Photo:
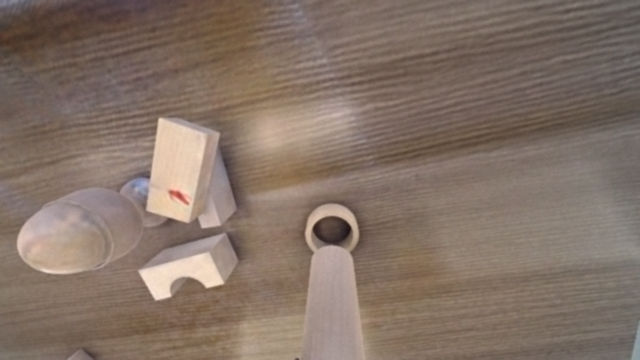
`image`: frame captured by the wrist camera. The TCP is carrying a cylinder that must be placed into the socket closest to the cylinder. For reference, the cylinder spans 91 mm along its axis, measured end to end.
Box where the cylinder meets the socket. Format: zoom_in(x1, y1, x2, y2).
zoom_in(240, 160, 440, 360)
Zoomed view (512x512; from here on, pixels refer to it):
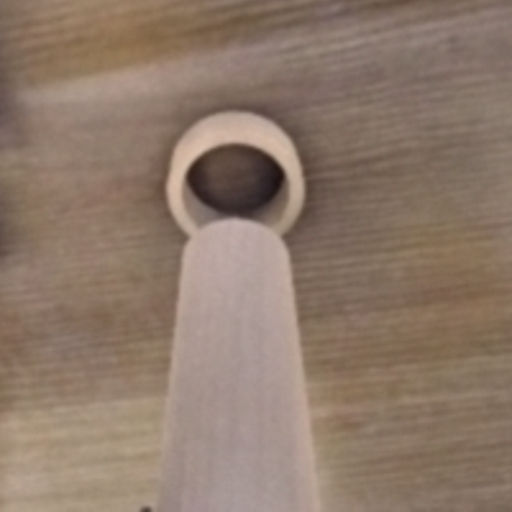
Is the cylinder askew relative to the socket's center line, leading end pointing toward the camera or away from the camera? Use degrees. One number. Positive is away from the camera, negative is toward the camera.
-7.6
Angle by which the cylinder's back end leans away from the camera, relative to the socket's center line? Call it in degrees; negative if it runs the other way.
7.6
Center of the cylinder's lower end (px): (235,261)
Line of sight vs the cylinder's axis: 43.2°
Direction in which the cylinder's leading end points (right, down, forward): [0.05, -0.40, 0.92]
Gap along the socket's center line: 14.7 mm
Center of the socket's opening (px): (235,192)
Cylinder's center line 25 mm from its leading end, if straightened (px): (236,324)
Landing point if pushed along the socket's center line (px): (235,231)
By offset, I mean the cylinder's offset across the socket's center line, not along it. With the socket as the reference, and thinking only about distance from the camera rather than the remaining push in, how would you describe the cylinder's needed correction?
Closer to the camera
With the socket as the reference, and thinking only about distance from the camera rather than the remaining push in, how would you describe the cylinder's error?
Further from the camera than the target
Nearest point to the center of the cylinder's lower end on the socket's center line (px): (235,219)
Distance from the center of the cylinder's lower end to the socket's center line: 13.5 mm
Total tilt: 7.6°
